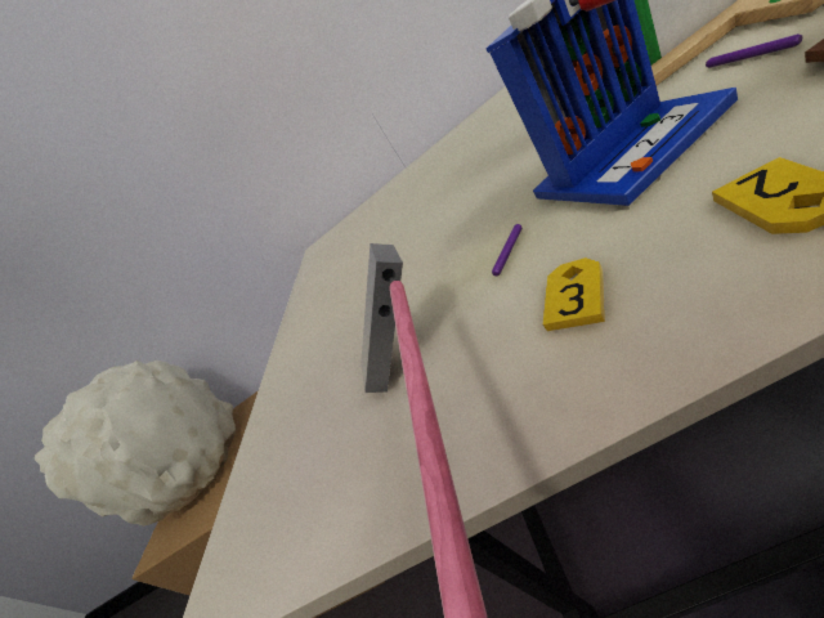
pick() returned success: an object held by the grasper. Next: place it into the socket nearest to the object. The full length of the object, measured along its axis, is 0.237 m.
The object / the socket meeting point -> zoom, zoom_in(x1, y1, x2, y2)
zoom_in(330, 220, 460, 350)
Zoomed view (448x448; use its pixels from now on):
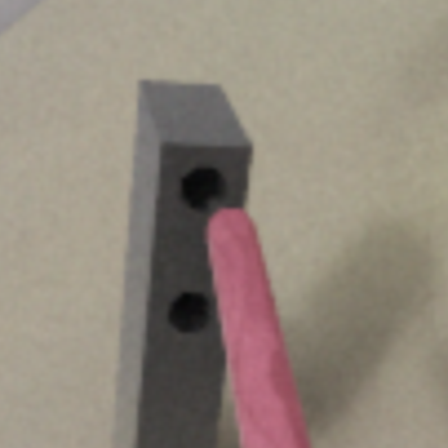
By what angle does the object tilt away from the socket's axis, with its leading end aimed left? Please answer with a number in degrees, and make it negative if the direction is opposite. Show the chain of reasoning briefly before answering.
Leading end at [227, 214]
50 mm back along its center line: [254, 343]
If it were straight, that would be at [279, 336]
The difference has a component of 25.5 px left
At about 6.16 px/mm, that's 25.5 / 6.16 = 4.1 mm
Its rear end leans asin(4.1 / 50) = 5° that way, so its leading end points right
=> -5
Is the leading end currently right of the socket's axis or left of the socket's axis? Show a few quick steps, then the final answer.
Leading end at [227, 214], socket at [203, 189]
Gap along the axis ≈ 14.3 mm
Pushed straight in, it lands at [216, 187]
Its miss has a component of 12.5 px right
Scale that way ≈ 4.8 px/mm
Offset = 12.5 / 4.8 = 2.6 mm
=> right
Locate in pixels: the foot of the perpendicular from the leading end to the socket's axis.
[214, 216]
